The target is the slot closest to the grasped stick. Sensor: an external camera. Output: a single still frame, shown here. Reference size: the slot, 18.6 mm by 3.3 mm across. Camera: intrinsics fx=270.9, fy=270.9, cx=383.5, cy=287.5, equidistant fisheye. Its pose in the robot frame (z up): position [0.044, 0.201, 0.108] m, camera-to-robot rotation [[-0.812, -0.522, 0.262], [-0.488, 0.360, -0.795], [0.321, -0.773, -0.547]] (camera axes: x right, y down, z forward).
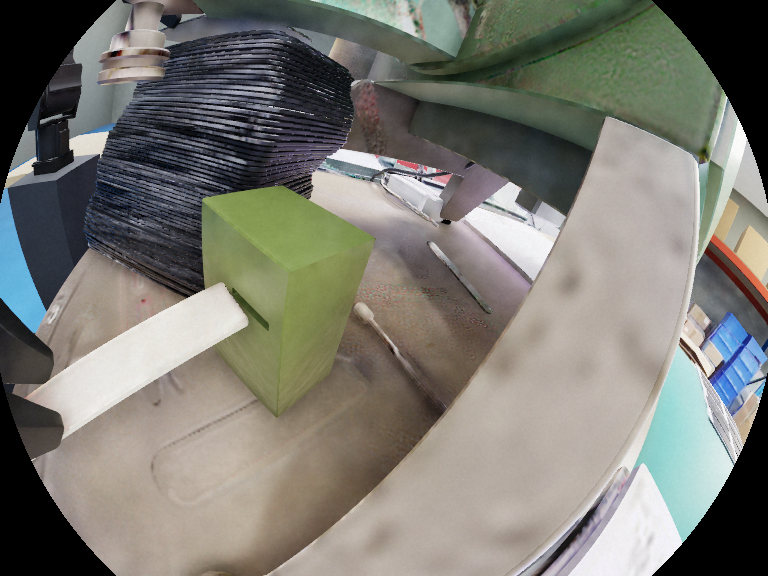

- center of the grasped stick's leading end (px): (235, 301)
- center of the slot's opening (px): (249, 308)
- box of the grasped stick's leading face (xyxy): [222, 280, 250, 324]
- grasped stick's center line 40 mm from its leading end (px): (120, 365)
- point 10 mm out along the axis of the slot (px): (220, 322)
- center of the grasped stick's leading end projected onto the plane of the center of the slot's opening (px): (239, 299)
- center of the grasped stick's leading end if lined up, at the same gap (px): (244, 310)
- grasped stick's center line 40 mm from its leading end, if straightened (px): (114, 363)

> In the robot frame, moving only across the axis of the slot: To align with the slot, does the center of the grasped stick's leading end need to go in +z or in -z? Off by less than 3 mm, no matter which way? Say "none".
none

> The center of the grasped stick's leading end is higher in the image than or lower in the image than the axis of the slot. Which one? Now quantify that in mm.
higher, 4 mm

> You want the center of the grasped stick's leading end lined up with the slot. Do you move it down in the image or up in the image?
down

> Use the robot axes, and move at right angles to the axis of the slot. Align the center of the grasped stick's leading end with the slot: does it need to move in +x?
no

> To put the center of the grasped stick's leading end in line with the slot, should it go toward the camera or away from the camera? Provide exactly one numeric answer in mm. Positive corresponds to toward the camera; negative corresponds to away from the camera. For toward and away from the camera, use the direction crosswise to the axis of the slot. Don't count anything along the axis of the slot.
+3

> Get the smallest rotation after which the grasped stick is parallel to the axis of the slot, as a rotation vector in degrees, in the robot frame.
[9, 0, 6]

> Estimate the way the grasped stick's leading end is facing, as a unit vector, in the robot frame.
[-0.13, -0.98, 0.16]

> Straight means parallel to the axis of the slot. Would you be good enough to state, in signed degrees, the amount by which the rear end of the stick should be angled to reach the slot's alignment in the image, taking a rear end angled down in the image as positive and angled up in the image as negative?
-2°

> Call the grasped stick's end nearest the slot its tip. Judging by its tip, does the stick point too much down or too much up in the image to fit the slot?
up

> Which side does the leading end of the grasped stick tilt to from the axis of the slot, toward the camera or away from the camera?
toward

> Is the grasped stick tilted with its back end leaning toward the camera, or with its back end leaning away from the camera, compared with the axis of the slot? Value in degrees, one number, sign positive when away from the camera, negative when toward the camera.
+11
